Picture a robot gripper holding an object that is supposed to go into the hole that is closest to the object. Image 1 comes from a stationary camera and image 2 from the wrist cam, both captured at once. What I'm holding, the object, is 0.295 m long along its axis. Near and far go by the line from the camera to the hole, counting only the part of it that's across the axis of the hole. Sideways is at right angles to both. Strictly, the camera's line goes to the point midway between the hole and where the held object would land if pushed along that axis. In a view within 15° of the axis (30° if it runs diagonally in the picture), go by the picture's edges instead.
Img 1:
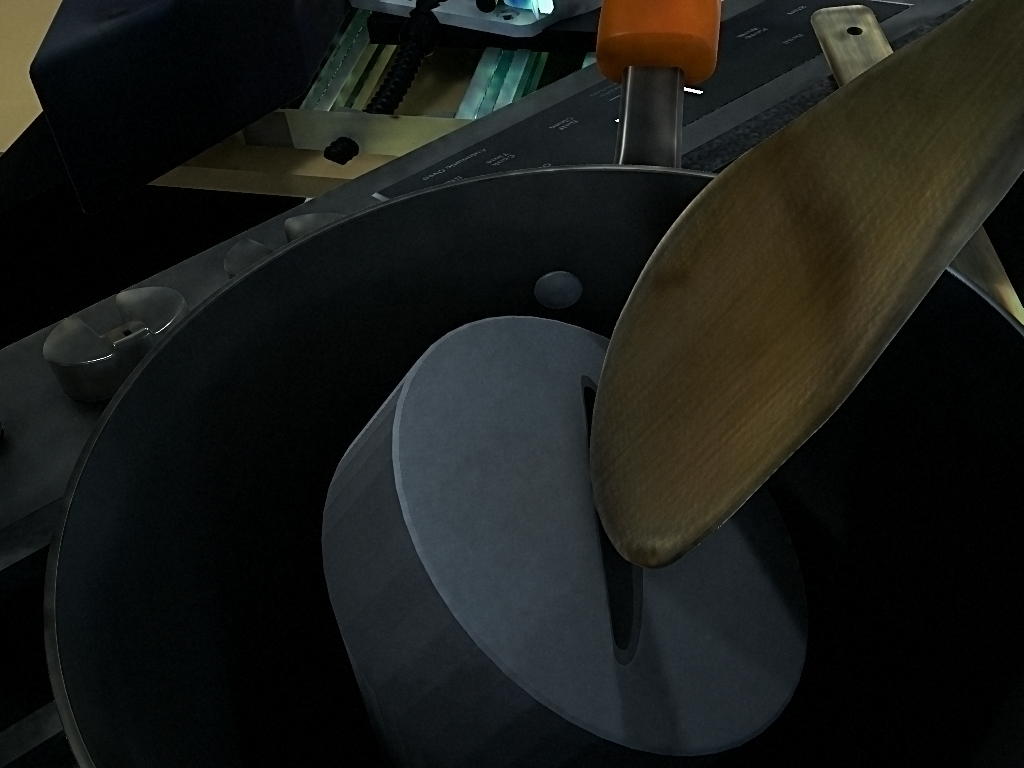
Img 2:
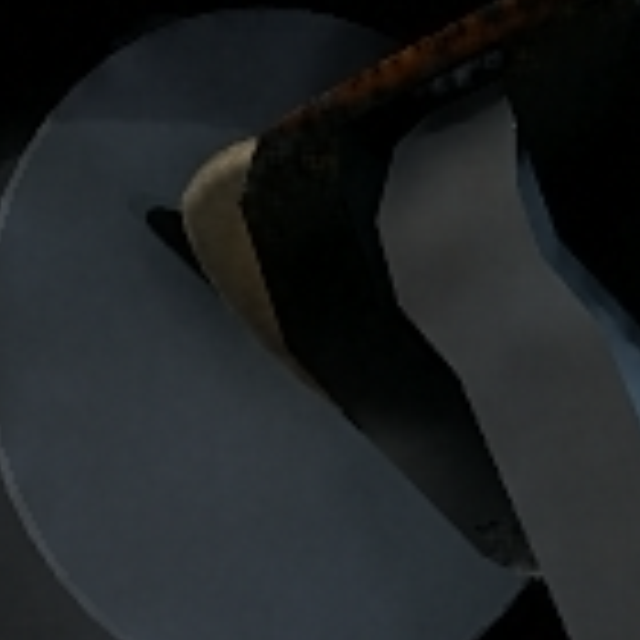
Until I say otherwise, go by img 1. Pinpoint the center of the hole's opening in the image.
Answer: (616, 510)
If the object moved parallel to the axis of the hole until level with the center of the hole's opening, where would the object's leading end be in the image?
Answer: (600, 492)
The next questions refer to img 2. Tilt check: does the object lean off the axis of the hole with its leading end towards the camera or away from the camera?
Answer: Away
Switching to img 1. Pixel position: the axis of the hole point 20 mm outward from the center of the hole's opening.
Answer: (681, 453)
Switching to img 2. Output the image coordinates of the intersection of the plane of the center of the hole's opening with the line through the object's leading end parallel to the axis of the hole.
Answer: (286, 351)
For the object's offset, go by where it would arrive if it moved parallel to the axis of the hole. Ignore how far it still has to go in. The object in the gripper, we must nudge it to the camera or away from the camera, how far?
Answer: Away from the camera, 4.6 mm.
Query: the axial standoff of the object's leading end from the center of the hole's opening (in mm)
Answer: 0.6
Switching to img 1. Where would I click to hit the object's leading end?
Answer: (601, 490)
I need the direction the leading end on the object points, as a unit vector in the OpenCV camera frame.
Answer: [-0.48, 0.62, 0.62]
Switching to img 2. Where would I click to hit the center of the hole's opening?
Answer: (316, 346)
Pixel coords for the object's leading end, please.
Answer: (289, 350)
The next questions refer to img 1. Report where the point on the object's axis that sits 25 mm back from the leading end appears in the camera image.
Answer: (677, 409)
